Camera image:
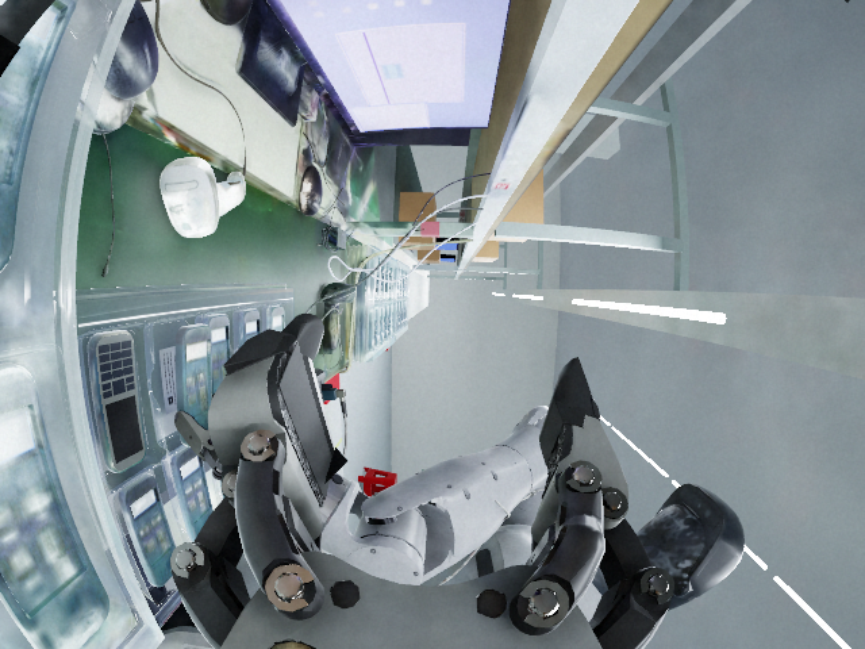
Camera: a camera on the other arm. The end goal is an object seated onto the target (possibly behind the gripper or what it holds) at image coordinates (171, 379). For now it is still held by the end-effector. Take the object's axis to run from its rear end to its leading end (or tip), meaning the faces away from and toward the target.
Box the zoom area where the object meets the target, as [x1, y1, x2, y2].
[100, 290, 290, 480]
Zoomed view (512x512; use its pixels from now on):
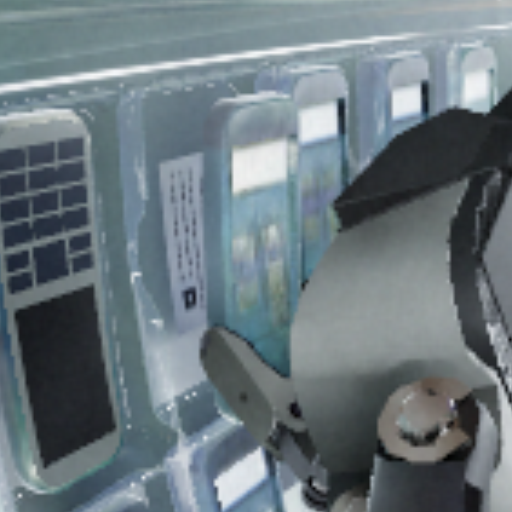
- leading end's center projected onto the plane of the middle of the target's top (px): (185, 247)
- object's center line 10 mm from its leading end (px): (261, 260)

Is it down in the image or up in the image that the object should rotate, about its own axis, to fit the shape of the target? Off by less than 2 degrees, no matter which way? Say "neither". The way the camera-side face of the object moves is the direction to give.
neither

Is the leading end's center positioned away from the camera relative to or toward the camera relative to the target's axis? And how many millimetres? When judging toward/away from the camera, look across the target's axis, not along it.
Can't tell exactly from this view: probably between 7.0 mm toward and 4.0 mm away. I'd look again from closer, or from another side.

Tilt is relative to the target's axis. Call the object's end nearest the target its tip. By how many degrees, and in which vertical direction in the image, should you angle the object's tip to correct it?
4° down

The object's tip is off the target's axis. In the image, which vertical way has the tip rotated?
Up
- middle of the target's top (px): (192, 242)

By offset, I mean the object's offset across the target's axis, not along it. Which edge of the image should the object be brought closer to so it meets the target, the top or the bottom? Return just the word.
top

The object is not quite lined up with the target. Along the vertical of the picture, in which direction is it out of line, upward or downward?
Downward
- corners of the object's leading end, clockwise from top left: (199, 102), (280, 89), (285, 382), (214, 425)

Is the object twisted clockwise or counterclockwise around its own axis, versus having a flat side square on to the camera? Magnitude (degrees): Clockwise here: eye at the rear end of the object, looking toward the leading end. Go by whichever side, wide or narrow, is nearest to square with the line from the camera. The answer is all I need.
counterclockwise, 21 degrees
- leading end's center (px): (242, 255)
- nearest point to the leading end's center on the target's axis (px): (249, 249)
